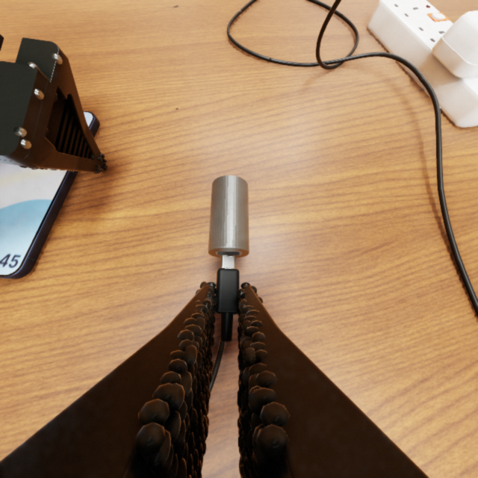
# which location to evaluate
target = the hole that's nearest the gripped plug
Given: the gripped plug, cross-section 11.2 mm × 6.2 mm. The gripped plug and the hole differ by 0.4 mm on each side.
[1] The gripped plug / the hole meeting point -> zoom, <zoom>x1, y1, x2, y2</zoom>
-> <zoom>160, 230, 290, 360</zoom>
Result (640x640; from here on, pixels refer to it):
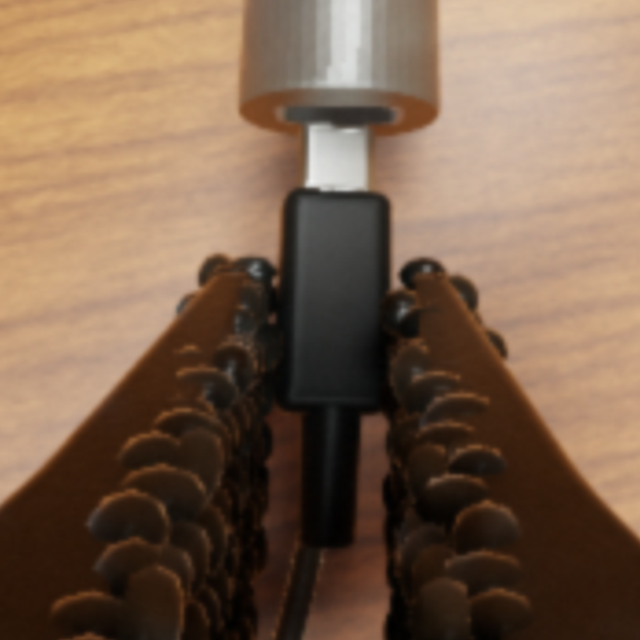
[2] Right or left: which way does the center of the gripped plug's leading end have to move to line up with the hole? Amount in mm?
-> Right, 0.1 mm
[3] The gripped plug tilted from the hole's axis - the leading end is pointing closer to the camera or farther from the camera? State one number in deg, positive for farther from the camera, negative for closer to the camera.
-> 5
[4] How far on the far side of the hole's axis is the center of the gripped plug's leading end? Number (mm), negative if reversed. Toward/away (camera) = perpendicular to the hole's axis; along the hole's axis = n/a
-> 1.9
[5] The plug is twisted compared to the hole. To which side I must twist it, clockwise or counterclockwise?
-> Counterclockwise
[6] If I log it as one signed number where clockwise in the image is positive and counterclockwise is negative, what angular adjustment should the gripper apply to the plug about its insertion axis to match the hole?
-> -12°
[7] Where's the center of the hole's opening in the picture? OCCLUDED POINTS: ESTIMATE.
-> (339, 115)
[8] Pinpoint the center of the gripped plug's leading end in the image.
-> (337, 124)
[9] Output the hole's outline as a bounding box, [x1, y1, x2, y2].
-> [279, 105, 397, 124]
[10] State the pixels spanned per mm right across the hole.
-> 9.5
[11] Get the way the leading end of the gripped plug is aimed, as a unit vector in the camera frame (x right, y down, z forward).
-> [0.00, -0.91, 0.41]
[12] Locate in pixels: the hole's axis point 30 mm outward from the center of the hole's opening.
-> (332, 421)
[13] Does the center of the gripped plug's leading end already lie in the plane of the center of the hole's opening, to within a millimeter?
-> Yes
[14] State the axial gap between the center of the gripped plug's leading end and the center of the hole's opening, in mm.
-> 0.6 mm
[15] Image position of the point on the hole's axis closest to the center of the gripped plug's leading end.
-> (339, 120)
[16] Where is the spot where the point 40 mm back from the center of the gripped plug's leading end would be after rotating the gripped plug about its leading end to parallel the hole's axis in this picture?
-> (328, 542)
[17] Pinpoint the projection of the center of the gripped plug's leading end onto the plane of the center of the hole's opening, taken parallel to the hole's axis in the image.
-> (338, 119)
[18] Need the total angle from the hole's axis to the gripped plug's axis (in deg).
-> 5 deg
